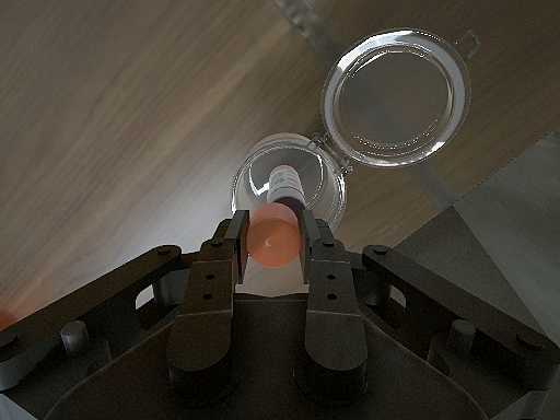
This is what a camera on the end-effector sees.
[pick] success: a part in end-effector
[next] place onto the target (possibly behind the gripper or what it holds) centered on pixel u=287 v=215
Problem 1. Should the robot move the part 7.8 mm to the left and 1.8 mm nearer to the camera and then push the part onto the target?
No. That move goes the wrong way. Shift the part 7.8 mm to the right and 1.8 mm nearer to the camera. Then push it straight on.
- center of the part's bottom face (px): (274, 225)
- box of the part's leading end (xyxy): [250, 202, 298, 247]
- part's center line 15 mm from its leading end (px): (273, 236)
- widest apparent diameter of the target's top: 42 px
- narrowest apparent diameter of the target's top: 39 px
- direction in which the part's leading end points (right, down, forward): [-0.01, -0.32, 0.95]
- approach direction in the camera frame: [-0.01, -0.32, 0.95]
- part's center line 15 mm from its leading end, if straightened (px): (273, 236)
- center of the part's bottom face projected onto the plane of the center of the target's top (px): (274, 218)
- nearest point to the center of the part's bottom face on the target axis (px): (287, 222)
